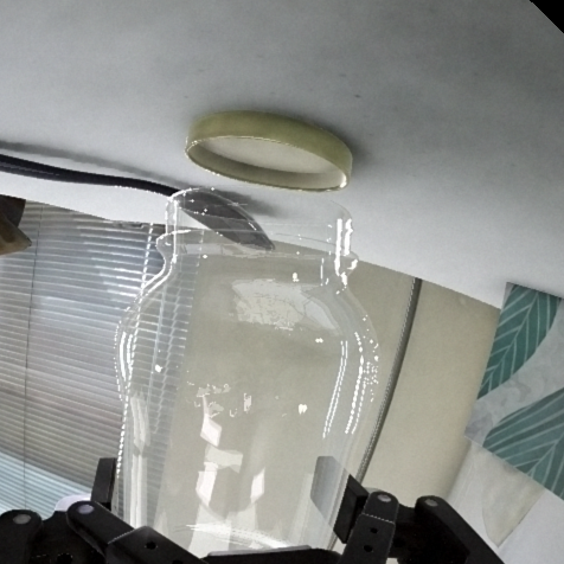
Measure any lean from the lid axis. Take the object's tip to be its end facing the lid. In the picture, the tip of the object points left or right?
left
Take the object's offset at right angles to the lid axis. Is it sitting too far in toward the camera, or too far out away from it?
Too far in toward the camera
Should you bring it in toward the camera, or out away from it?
Out away from it
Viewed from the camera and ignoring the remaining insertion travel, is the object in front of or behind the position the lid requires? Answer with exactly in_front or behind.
in_front
